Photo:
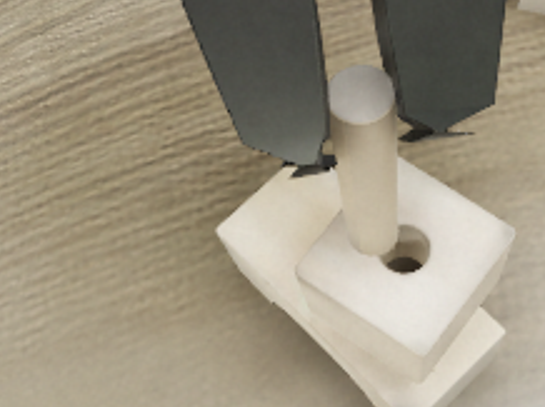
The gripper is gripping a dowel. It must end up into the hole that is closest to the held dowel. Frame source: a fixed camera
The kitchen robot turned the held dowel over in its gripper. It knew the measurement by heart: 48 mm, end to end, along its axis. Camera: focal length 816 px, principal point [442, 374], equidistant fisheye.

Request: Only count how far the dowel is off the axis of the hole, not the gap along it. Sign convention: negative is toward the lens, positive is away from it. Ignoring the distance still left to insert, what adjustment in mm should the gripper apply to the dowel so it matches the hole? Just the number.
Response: -3
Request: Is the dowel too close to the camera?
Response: No.
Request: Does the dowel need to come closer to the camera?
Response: Yes.
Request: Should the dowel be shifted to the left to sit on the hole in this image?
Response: No
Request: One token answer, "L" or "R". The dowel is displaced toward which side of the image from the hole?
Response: L
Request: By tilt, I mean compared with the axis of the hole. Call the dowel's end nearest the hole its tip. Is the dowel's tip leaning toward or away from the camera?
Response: It's leaning toward the camera.
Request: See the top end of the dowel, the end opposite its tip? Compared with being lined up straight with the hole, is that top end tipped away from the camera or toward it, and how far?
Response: Away from the camera, 2 degrees.
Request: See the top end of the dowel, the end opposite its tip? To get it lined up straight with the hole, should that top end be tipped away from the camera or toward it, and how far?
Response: Toward the camera, 2 degrees.
